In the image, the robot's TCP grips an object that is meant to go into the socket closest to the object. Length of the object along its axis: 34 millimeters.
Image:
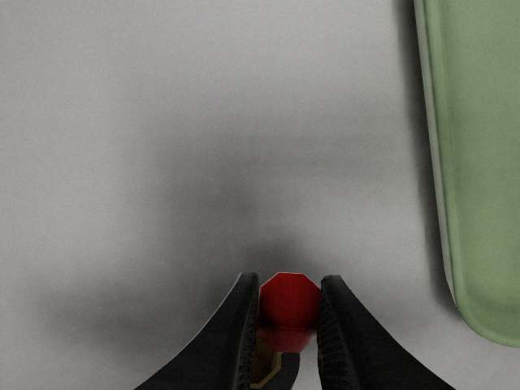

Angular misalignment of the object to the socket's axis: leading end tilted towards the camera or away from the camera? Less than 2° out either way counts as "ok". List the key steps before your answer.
If it were straight, the object would be seen about 23° from end-on
It's seen about 22° from end-on
Its back end leans 23 - 22 = 1° towards the camera, so its leading end points away from the camera
Answer: ok
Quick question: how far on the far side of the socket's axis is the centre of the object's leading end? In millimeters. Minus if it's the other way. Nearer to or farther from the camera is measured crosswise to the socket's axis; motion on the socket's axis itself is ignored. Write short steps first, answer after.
Leading end at [280, 351], socket at [247, 352]
Gap along the axis ≈ 14.5 mm
Pushed straight in, it lands at [275, 367]
Its miss has a component of 9.0 px towards the camera
Scale that way ≈ 2.85 px/mm
Offset = 9.0 / 2.85 = 3.2 mm
Answer: -3.2
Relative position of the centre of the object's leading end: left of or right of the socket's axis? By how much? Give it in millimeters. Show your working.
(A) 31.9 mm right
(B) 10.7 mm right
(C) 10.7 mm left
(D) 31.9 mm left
Leading end at [280, 351], socket at [247, 352]
Gap along the axis ≈ 14.5 mm
Pushed straight in, it lands at [275, 367]
Its miss has a component of 30.7 px right
Scale that way ≈ 2.87 px/mm
Offset = 30.7 / 2.87 = 10.7 mm
Answer: B
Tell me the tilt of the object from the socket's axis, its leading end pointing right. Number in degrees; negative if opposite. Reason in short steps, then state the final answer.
Leading end at [280, 351]
30 mm back along its center line: [290, 307]
If it were straight, that would be at [292, 306]
The difference has a component of 1.9 px left
At about 3.75 px/mm, that's 1.9 / 3.75 = 0.5 mm
Its back end leans asin(0.5 / 30) = 1° that way, so its leading end points right
Answer: 1
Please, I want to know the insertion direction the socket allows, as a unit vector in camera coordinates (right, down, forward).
[-0.07, 0.67, 0.74]
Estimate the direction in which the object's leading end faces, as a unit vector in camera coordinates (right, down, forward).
[-0.05, 0.67, 0.74]
